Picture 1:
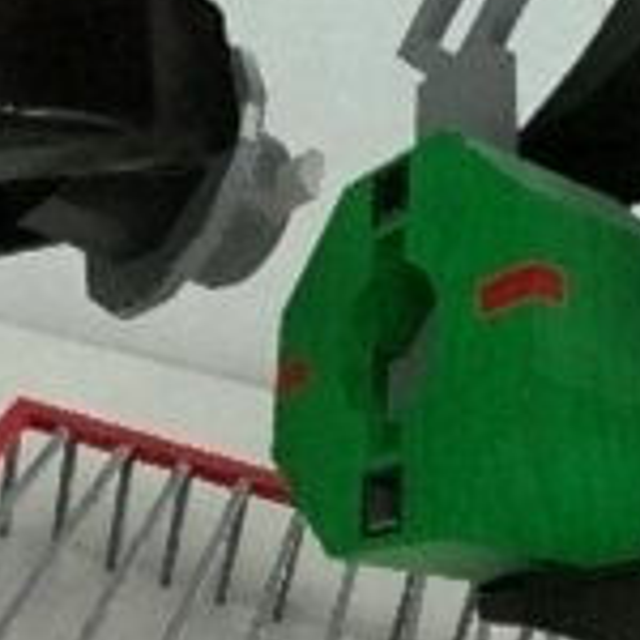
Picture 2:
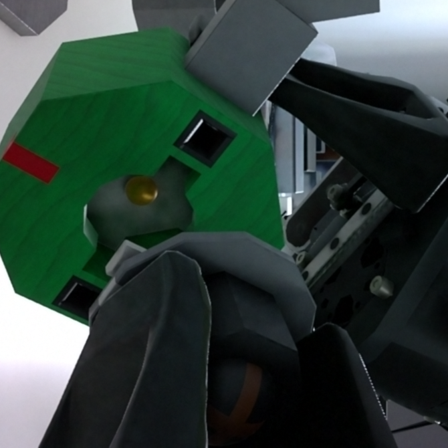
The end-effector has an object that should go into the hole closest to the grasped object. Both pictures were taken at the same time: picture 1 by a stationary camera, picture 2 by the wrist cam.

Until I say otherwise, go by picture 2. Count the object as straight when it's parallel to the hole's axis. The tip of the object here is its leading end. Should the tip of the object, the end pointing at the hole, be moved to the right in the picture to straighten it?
Yes
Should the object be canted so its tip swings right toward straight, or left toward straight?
Right
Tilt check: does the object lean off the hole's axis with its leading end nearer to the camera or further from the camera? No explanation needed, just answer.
further
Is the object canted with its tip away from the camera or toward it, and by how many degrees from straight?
Tip away from the camera, 2°
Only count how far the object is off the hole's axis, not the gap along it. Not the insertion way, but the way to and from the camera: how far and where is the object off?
3.7 mm too close to the camera
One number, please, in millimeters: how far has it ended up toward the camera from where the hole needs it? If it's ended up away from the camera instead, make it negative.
+3.7 mm
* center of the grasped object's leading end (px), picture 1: (252, 219)
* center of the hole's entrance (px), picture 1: (386, 337)
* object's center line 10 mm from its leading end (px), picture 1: (195, 191)
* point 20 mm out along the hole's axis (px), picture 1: (282, 307)
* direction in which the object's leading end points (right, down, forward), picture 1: [0.77, 0.38, 0.52]
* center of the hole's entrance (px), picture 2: (140, 222)
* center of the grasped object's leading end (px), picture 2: (192, 286)
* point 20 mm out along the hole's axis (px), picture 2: (138, 273)
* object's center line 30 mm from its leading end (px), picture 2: (221, 391)
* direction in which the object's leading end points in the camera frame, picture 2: [-0.27, -0.47, 0.84]
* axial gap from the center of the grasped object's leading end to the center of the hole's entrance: 30.1 mm
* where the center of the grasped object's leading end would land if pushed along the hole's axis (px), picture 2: (187, 208)
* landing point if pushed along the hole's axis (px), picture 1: (414, 272)
